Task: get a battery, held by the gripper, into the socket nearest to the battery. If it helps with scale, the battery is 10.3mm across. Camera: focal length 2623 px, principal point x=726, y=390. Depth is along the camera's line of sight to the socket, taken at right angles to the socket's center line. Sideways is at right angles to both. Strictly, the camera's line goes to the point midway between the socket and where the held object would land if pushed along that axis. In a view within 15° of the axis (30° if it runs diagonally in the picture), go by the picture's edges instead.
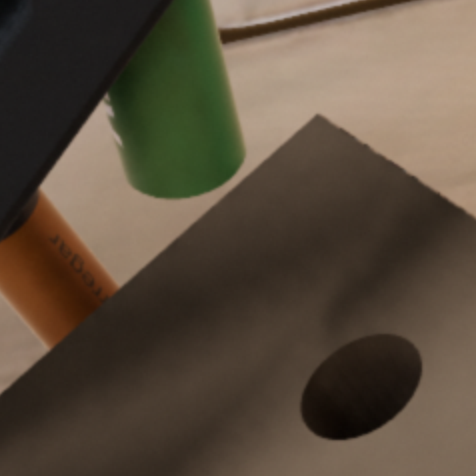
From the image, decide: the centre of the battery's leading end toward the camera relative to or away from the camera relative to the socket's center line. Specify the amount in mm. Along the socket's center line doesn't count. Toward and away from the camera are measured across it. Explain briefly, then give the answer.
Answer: Lower end at x=186, y=164, socket at x=361, y=386
Gap along the axis ≈ 25.3 mm
Pushed straight in, it lands at x=325, y=353
Its miss has a component of 47.8 px away from the camera
Scale that way ≈ 7.32 px/mm
Offset = 47.8 / 7.32 = 6.5 mm
=> Away, 6.5 mm
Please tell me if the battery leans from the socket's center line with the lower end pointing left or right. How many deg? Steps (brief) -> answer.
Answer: Lower end at x=186, y=164
10 mm back along its center line: x=160, y=66
If it were straight, that would be at x=124, y=81
The difference has a component of 37.7 px right
At about 12.5 px/mm, that's 37.7 / 12.5 = 3.0 mm
Its top leans asin(3.0 / 10) = 17° that way, so its lower end points left
=> Left, 17°
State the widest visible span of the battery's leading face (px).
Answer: 125 px
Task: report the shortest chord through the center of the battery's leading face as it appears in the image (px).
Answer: 72 px
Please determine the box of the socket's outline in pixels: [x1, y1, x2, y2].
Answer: [300, 334, 422, 439]
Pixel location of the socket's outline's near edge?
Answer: x=387, y=422
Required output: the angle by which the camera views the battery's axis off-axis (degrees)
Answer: 54°
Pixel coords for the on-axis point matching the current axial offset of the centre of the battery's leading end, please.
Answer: x=222, y=196
